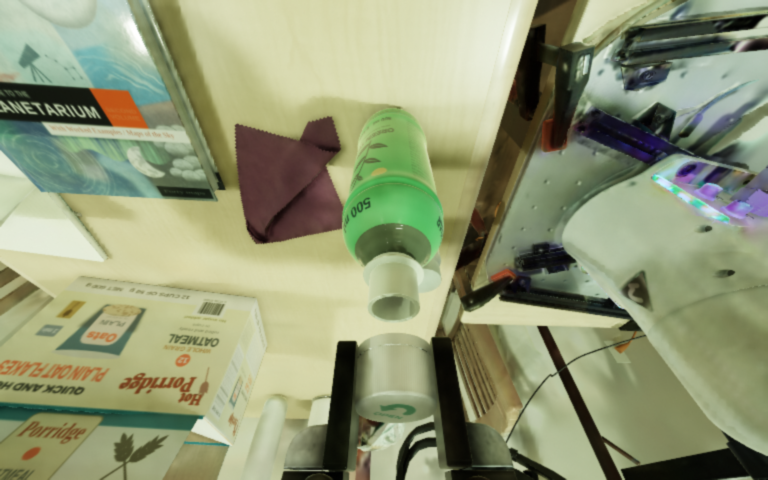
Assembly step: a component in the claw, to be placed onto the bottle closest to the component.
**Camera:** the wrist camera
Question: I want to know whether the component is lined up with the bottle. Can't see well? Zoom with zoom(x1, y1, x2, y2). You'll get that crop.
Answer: zoom(320, 260, 520, 460)
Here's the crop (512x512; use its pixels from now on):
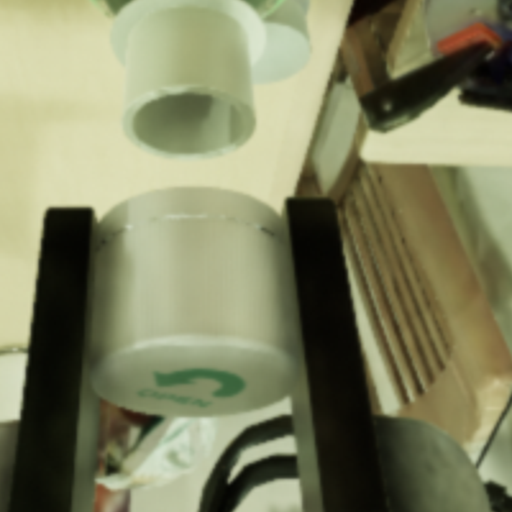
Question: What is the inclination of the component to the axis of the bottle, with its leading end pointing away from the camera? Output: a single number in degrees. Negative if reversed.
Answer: 3
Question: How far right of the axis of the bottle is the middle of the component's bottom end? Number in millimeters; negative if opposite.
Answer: 0.3
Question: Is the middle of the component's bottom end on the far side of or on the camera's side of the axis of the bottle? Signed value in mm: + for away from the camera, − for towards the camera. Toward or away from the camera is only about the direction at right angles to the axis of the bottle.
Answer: -2.4
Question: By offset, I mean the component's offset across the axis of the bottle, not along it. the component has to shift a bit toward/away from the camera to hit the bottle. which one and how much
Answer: away, 2.4 mm
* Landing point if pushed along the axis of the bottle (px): (189, 119)
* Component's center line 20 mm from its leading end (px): (195, 379)
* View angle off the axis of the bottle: 58°
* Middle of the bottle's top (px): (188, 126)
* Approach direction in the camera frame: [0.02, -0.68, 0.73]
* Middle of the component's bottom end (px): (191, 237)
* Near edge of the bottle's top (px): (188, 86)
